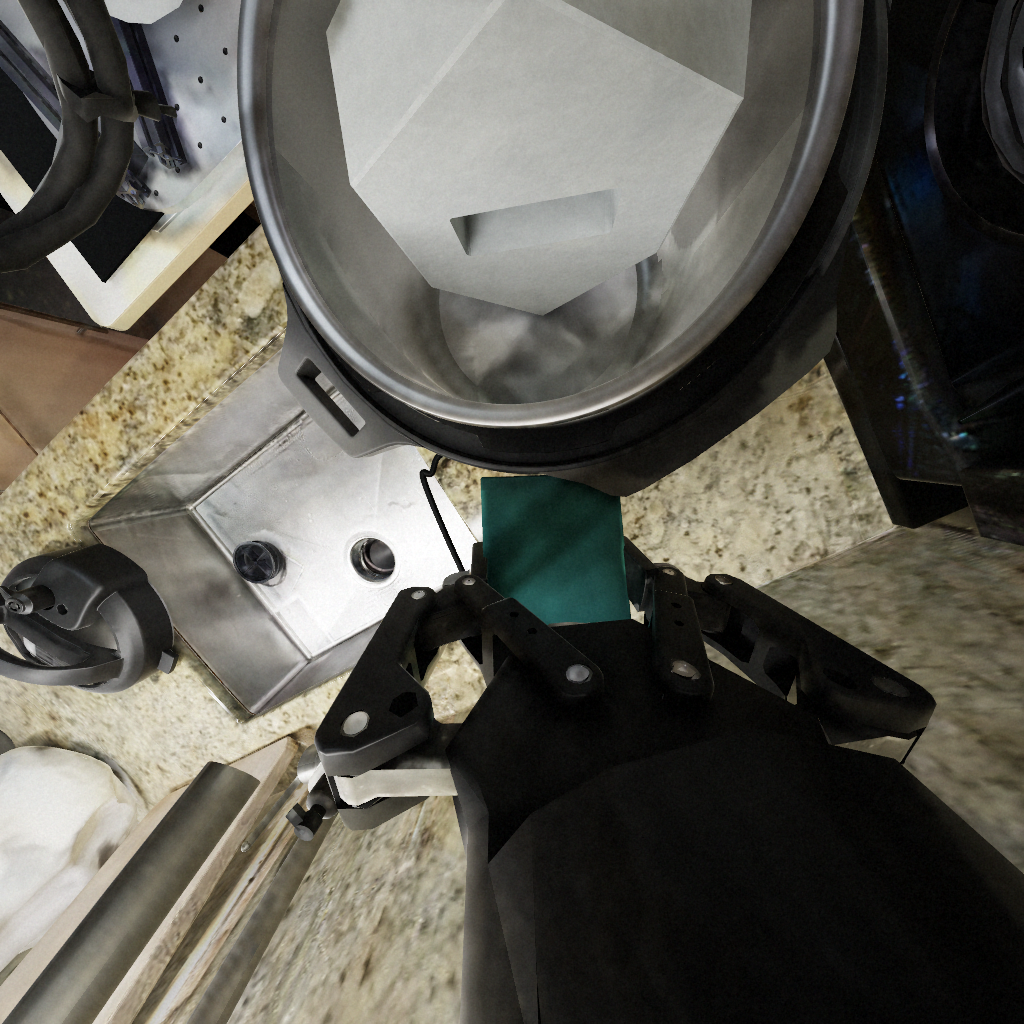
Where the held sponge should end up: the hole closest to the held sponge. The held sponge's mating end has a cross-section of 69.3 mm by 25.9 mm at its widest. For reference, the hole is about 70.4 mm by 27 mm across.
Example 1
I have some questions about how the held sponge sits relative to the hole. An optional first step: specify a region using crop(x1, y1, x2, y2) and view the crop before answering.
crop(200, 10, 790, 600)
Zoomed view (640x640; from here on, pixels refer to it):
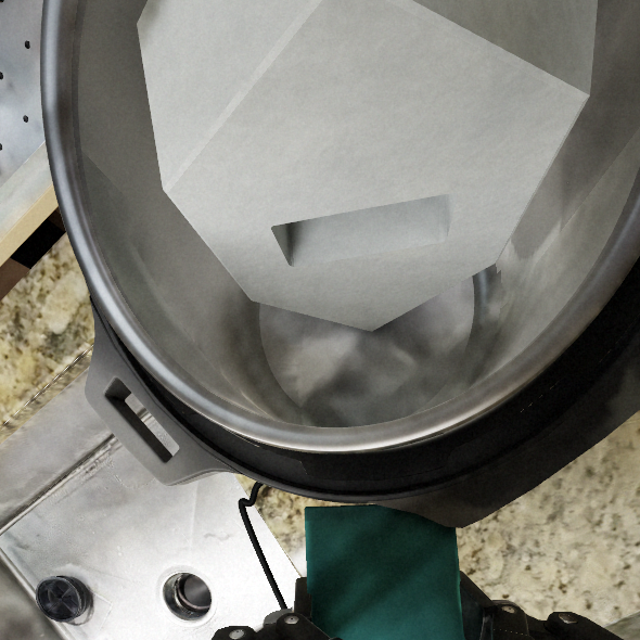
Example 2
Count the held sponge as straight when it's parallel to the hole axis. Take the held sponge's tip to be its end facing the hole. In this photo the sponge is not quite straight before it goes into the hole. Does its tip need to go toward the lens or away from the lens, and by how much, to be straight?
Toward the lens, 17.8°
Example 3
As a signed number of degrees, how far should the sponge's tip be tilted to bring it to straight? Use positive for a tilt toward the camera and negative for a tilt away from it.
+17.8°
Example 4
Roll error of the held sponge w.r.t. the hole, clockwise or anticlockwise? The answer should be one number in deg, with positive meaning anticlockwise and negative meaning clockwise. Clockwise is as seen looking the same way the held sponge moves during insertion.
-10.8
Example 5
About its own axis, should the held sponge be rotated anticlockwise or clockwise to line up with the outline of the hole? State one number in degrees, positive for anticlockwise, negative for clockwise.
+10.8
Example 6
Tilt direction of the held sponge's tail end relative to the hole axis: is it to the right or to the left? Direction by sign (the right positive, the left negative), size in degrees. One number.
+1.1
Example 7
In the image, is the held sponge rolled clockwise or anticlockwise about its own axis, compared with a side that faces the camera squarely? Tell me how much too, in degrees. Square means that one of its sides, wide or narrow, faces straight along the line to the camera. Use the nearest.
clockwise, 9.2°
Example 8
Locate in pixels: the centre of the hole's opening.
(363, 234)
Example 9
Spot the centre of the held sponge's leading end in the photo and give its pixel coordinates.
(375, 508)
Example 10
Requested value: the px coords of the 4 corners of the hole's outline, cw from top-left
(269, 226), (460, 190), (445, 241), (289, 268)
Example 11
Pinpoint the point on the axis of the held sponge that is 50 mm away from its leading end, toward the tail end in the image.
(382, 611)
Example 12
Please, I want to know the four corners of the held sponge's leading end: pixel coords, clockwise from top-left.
(303, 505), (454, 498), (436, 509), (307, 515)
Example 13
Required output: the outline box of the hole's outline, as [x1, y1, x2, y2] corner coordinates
[269, 190, 460, 268]
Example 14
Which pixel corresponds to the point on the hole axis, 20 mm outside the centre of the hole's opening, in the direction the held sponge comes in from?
(365, 290)
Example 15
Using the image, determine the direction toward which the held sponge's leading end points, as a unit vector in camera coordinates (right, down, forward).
[-0.05, -0.99, 0.08]
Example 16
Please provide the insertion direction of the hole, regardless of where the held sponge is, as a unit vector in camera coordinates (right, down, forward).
[-0.07, -0.97, -0.22]
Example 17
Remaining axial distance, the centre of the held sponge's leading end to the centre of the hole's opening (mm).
112.6 mm
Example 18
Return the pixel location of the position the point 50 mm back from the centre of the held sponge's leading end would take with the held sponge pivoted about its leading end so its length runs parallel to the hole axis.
(379, 603)
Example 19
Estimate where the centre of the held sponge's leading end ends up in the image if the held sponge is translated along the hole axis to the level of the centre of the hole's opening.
(363, 235)
